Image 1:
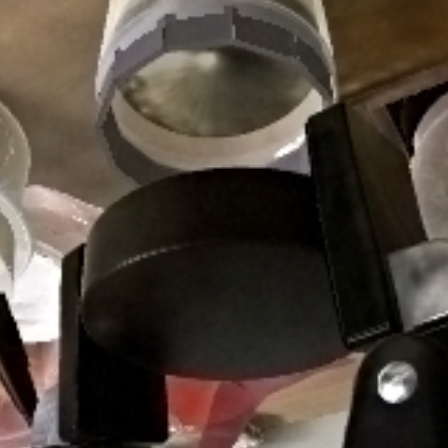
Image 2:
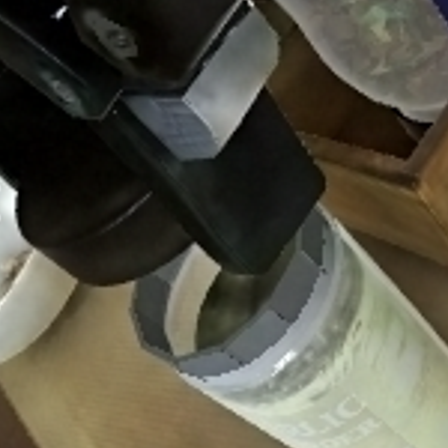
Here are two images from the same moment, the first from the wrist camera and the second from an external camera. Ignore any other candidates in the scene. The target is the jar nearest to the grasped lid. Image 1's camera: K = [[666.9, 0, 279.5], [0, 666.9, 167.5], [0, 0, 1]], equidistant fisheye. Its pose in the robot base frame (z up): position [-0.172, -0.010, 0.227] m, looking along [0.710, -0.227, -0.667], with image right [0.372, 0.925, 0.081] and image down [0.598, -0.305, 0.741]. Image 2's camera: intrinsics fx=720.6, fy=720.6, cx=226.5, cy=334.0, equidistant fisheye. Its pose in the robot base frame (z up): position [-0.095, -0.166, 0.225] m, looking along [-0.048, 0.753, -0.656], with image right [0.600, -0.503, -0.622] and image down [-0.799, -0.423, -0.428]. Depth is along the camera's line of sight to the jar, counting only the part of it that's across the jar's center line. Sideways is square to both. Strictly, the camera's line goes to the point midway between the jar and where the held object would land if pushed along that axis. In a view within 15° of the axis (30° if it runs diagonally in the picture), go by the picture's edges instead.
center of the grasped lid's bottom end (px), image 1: (235, 258)
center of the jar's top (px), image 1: (217, 136)
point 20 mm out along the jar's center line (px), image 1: (219, 220)
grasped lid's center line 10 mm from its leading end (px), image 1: (236, 309)
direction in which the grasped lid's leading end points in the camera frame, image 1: [-0.06, -0.78, 0.63]
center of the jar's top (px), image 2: (210, 258)
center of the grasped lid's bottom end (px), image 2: (157, 166)
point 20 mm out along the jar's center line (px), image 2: (142, 206)
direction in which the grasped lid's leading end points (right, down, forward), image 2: [0.58, 0.45, 0.68]
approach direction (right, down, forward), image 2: [0.62, 0.43, 0.66]
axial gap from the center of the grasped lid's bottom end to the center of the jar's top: 23.0 mm
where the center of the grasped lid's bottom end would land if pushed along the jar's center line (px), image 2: (234, 230)
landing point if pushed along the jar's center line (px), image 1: (230, 161)

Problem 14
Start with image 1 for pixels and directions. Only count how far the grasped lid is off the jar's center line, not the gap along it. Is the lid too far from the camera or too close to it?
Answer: Too far from the camera, by 7.2 mm.

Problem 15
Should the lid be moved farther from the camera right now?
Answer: No

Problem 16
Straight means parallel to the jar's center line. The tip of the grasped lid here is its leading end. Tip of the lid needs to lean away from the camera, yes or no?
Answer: Yes

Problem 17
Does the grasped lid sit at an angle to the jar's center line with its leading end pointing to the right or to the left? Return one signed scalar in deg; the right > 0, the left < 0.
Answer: 1
